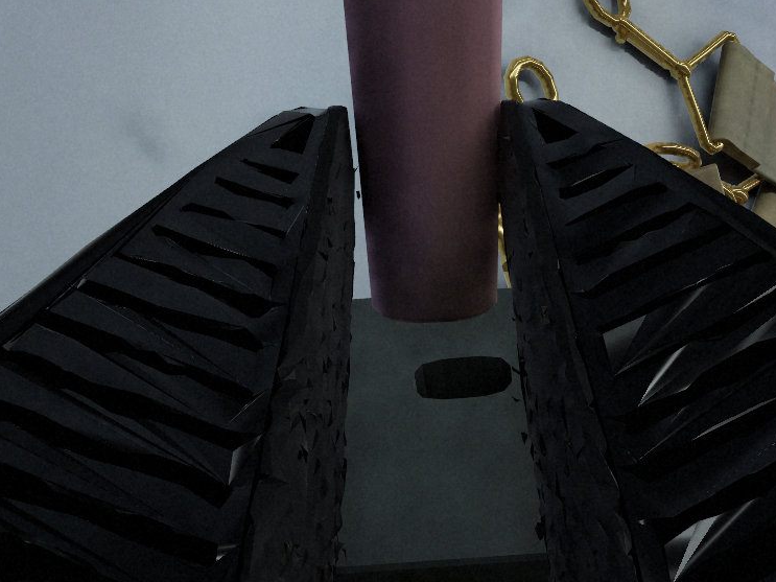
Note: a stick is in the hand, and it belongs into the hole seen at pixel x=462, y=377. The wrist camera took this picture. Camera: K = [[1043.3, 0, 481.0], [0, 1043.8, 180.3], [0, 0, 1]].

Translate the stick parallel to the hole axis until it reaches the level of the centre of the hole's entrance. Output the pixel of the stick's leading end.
(459, 492)

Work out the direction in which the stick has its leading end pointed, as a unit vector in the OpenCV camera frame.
[0.00, 0.77, 0.64]

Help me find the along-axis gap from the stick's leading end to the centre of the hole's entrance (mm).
33 mm

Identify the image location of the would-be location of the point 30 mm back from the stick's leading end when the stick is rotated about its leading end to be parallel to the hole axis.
(400, 50)

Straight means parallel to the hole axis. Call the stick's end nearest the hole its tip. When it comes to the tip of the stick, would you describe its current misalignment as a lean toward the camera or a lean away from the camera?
Toward

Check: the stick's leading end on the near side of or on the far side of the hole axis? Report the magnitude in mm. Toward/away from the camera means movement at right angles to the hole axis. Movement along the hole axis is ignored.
near side, 17 mm

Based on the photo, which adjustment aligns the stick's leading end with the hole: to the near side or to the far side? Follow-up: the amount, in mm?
far side, 17 mm

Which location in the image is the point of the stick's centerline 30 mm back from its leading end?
(424, 41)

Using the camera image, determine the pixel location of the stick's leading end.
(435, 307)

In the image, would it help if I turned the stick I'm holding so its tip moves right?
Yes

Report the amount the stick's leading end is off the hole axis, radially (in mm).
17 mm
